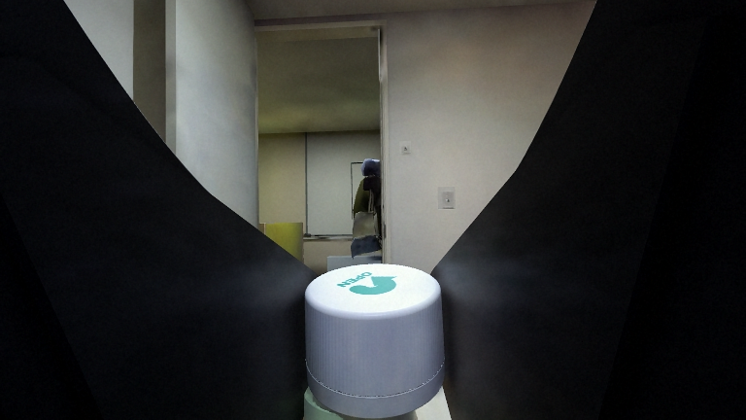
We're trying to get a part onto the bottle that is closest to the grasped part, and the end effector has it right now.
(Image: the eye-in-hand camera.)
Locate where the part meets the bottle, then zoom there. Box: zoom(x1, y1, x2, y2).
zoom(190, 150, 460, 420)
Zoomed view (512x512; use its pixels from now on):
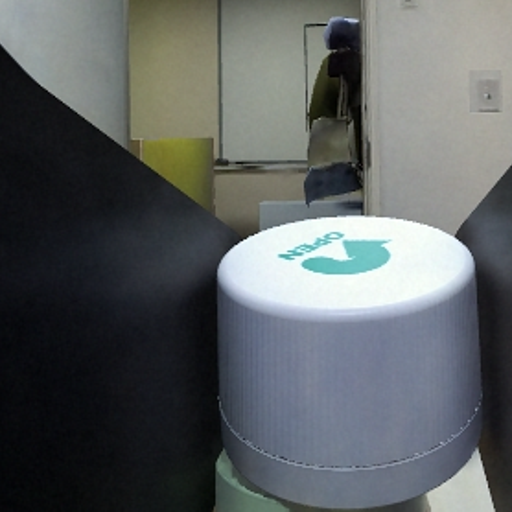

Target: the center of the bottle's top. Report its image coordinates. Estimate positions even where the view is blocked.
(320, 443)

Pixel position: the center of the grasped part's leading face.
(351, 415)

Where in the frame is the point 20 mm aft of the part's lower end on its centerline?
(345, 258)

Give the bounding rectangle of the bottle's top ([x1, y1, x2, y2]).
[213, 401, 425, 502]

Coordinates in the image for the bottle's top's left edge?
(214, 446)

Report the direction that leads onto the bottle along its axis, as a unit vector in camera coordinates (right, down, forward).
[0.02, 1.00, -0.03]

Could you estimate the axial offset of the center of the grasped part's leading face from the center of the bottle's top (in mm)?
3.3 mm

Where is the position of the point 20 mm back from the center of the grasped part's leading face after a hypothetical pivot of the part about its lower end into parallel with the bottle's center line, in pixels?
(348, 249)

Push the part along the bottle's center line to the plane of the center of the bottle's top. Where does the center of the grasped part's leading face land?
(351, 443)

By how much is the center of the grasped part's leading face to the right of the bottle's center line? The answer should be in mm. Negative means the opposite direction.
3.8

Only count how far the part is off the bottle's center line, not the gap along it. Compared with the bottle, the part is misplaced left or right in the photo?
Right

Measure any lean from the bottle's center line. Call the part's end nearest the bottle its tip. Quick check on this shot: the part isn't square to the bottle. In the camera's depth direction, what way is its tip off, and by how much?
Away from the camera, 11°

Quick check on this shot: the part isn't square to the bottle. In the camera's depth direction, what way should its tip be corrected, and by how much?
Toward the camera, 11°
